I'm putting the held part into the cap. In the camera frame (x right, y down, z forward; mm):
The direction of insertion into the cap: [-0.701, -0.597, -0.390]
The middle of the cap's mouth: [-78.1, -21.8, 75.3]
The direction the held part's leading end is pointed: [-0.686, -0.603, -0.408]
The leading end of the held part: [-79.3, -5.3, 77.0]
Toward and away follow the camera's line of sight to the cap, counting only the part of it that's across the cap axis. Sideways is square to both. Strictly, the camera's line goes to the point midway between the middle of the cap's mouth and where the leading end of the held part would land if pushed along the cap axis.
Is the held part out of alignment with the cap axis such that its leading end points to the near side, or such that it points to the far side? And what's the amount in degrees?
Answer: near side, 1 deg

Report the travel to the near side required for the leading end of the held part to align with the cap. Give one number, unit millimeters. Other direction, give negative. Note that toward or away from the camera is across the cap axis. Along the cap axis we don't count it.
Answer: 3.1

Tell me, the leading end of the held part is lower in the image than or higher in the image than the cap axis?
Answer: lower
